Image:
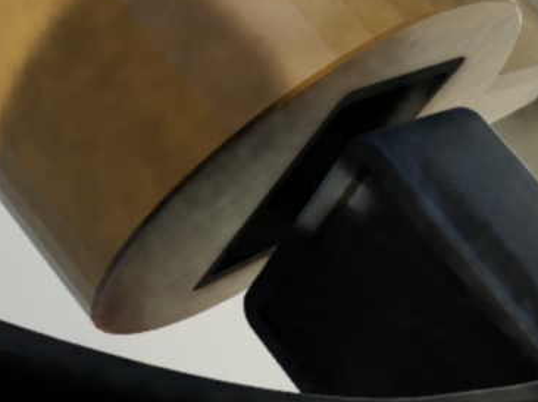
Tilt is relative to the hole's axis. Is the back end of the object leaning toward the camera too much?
Yes
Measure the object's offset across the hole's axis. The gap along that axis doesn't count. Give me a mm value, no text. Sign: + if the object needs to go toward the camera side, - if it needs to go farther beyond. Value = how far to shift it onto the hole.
-8
